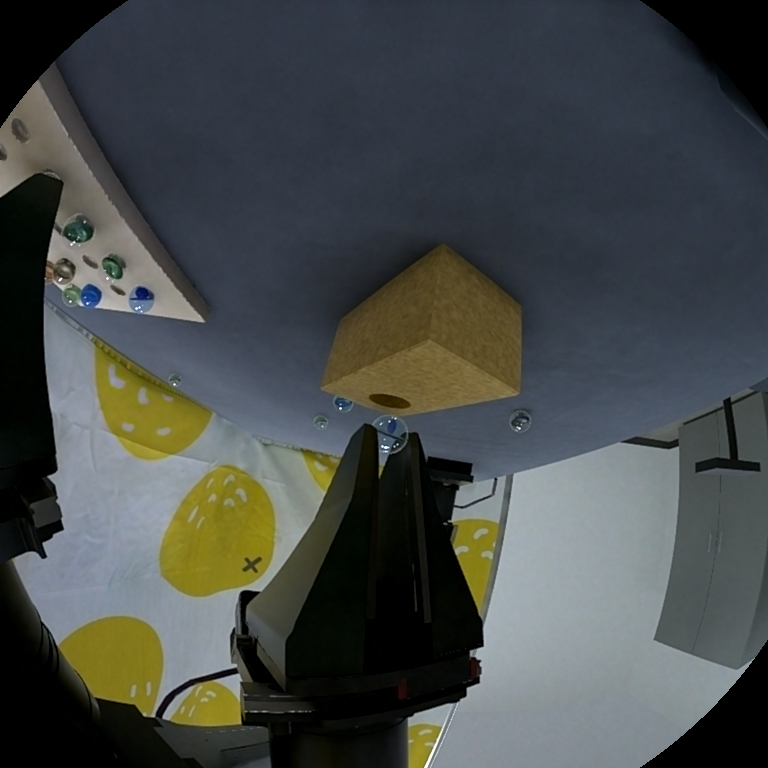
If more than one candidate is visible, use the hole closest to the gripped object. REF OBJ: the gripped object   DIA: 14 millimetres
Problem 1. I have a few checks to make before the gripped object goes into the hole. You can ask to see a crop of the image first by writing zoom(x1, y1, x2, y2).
zoom(370, 390, 470, 490)
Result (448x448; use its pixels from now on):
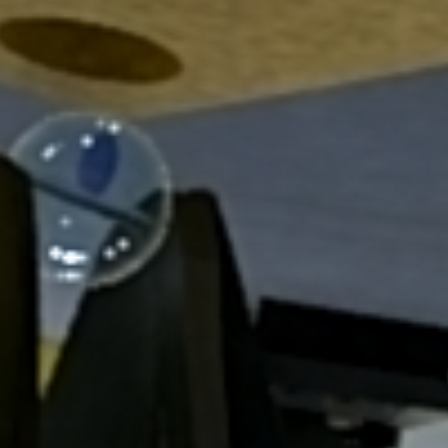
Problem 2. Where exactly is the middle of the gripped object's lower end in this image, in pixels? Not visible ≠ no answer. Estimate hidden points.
(115, 117)
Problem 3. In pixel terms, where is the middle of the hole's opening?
(87, 51)
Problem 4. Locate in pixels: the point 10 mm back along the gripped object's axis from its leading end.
(70, 232)
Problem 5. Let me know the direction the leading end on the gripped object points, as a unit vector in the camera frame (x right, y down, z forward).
[0.36, -0.93, 0.07]
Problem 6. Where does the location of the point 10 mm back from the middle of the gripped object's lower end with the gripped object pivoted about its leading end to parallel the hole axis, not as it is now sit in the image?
(91, 237)
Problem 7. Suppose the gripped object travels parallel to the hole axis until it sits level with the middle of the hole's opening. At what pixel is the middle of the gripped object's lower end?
(125, 67)
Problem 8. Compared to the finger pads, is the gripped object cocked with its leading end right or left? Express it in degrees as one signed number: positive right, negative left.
4.4
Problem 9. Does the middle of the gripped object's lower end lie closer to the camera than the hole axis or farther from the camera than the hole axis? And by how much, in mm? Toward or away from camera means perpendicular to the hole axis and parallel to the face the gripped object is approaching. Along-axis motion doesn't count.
2 mm farther
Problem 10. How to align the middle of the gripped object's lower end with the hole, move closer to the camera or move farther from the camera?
Closer
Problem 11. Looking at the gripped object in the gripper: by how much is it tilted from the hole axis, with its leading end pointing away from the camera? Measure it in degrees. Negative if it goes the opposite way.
-15.5
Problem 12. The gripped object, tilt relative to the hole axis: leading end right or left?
Right
